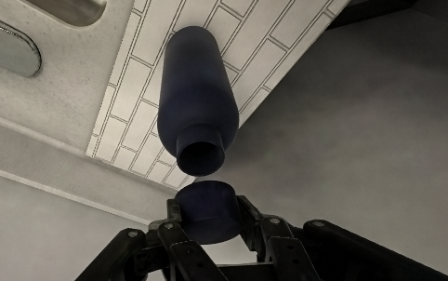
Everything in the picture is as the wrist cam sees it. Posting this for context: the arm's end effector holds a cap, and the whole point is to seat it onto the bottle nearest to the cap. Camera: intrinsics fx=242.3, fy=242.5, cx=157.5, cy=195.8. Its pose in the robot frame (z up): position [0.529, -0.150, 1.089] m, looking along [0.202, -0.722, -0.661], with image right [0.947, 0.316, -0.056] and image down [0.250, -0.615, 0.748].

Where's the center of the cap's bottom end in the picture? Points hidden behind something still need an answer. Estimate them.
[204, 197]

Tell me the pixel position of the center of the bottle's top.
[200, 159]

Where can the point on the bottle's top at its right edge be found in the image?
[224, 156]

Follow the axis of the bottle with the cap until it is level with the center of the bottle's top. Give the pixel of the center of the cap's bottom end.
[201, 167]

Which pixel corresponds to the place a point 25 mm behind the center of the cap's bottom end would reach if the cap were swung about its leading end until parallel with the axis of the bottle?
[206, 227]

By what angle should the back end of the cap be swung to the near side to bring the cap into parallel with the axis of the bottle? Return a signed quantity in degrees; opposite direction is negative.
+10

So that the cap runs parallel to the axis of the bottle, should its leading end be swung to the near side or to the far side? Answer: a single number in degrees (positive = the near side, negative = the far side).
-10

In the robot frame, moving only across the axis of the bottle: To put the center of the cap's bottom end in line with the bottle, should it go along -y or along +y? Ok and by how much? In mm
+y, 7.0 mm

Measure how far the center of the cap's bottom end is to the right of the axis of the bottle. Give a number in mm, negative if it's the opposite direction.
+0.2

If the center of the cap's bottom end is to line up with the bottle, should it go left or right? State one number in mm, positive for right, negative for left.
-0.2

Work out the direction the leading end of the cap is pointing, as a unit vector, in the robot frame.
[-0.14, 0.12, -0.98]

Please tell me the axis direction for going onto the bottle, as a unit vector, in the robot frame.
[0.00, 0.00, -1.00]

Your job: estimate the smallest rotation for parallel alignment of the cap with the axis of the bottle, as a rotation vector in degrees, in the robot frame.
[-7, -8, 0]

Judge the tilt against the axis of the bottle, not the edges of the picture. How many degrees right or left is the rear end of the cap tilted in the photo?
3° right.

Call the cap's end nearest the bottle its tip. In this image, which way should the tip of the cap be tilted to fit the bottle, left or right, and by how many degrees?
Right, 3 degrees

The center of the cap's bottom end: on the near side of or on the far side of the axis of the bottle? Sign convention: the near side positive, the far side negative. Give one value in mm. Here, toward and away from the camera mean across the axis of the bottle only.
-8.2

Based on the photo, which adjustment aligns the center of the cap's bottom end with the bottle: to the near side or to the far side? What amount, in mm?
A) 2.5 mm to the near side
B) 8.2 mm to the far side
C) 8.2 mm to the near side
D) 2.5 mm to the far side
C
